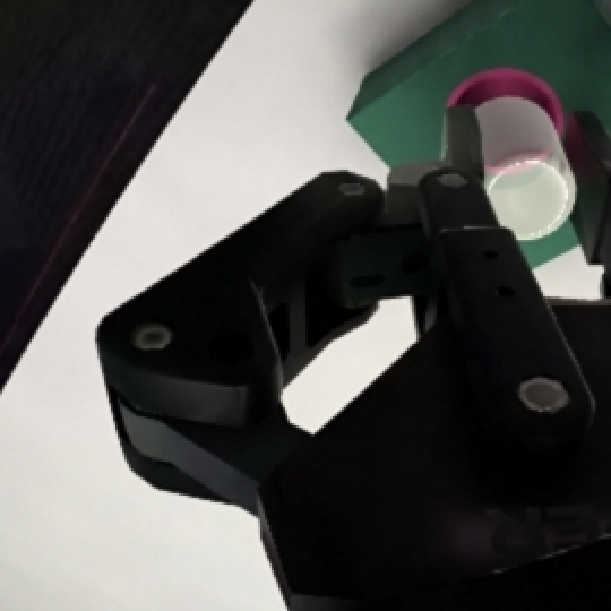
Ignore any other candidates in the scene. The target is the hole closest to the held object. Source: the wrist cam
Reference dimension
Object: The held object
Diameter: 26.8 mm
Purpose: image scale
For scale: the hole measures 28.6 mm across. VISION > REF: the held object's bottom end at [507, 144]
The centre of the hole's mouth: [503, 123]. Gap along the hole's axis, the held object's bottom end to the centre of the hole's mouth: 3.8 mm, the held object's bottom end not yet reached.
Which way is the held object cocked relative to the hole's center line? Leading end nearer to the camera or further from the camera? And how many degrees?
Further, 11°
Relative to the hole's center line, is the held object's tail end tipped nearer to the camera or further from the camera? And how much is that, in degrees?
Nearer, 11°
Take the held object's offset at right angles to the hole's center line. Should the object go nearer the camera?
Yes
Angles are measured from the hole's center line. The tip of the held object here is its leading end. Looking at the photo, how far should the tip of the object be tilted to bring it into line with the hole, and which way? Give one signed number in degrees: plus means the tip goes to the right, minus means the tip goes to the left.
8°
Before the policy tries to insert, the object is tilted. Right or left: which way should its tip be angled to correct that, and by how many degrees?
Right, 8 degrees
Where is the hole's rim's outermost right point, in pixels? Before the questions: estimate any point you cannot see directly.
[556, 123]
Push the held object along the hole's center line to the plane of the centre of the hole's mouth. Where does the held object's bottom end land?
[507, 136]
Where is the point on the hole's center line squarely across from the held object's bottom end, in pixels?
[503, 130]
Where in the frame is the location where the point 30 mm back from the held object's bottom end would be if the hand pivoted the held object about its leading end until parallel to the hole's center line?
[506, 210]
